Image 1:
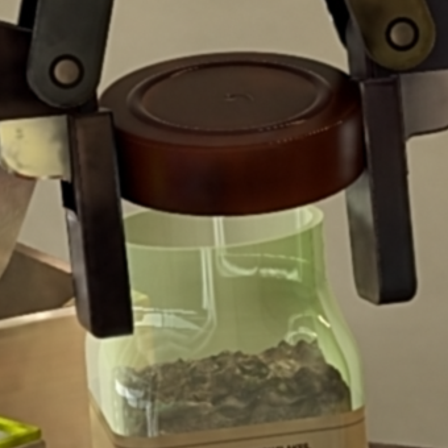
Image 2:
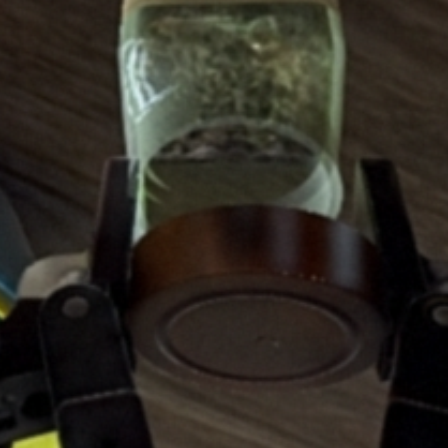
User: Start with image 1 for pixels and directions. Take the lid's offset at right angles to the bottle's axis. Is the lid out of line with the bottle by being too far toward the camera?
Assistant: Yes
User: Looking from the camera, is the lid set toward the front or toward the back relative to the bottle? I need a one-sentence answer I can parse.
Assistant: It is set toward the front.
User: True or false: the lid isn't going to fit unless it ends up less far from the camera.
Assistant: False
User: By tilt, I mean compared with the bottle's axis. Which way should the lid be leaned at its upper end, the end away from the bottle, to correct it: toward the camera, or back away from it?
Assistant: Back away from it
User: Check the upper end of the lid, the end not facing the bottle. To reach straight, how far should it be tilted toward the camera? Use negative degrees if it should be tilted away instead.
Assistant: -10°
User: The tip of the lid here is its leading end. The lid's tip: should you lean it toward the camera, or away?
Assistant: toward
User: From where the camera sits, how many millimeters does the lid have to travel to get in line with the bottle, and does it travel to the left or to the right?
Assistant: 4.5 mm, to the left
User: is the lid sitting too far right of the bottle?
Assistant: yes
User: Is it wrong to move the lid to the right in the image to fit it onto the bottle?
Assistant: Yes
